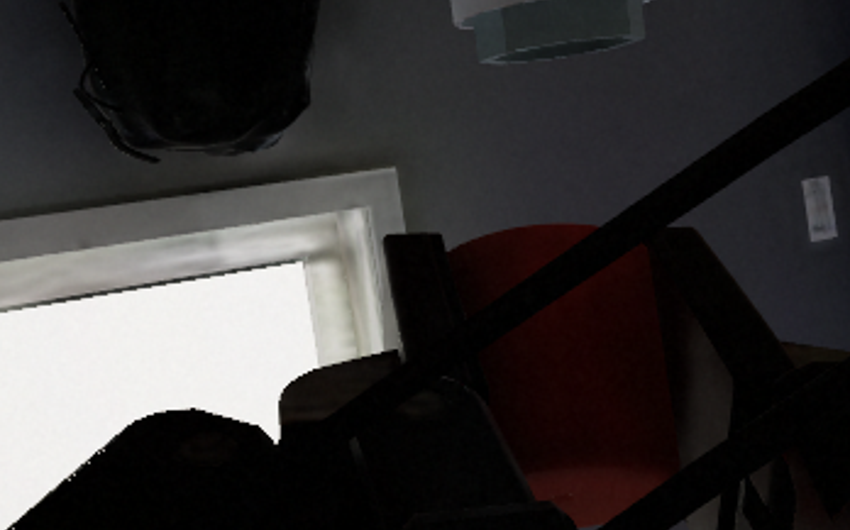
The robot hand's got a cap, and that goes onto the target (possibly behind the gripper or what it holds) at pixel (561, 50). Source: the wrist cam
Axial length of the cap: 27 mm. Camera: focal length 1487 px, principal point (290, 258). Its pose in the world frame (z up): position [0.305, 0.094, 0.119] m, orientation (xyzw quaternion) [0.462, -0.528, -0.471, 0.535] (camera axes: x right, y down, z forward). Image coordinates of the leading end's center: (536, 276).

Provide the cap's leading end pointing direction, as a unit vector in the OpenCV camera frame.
[-0.04, -0.89, 0.45]

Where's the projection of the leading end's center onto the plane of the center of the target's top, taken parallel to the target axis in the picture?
(508, 57)

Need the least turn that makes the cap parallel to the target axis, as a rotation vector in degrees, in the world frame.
[5, -28, 0]

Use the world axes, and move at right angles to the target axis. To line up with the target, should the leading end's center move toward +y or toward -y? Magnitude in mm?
-y, 6 mm

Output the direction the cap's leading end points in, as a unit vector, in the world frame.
[-0.46, -0.08, -0.88]

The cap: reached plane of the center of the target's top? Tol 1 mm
No

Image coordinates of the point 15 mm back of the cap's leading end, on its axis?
(551, 398)

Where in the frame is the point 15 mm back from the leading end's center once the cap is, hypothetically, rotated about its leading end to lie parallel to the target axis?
(552, 406)

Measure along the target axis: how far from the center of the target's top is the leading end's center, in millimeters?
25 mm

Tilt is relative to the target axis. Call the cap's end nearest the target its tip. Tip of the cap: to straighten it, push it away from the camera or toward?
Toward

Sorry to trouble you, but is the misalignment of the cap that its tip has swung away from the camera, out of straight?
Yes
